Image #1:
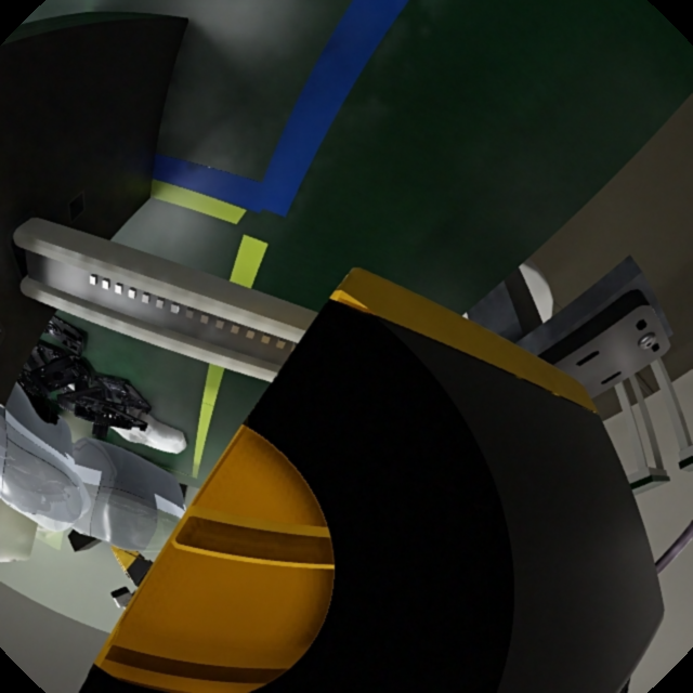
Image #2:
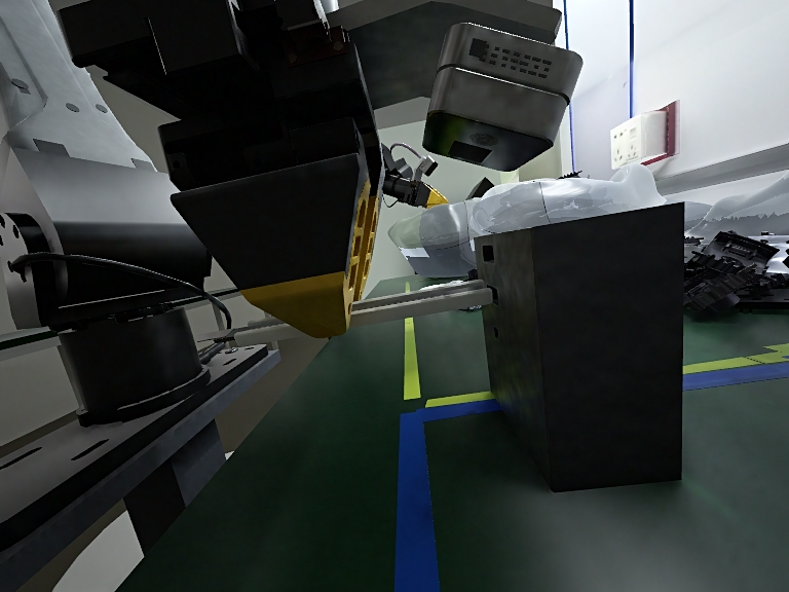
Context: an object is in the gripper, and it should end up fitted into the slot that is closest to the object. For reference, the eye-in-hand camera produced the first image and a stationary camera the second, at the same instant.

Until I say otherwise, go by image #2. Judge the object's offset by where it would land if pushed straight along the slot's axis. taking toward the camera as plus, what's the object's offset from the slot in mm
+4.5 mm

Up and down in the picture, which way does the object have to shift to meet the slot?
Down

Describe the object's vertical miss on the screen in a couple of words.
Too far up
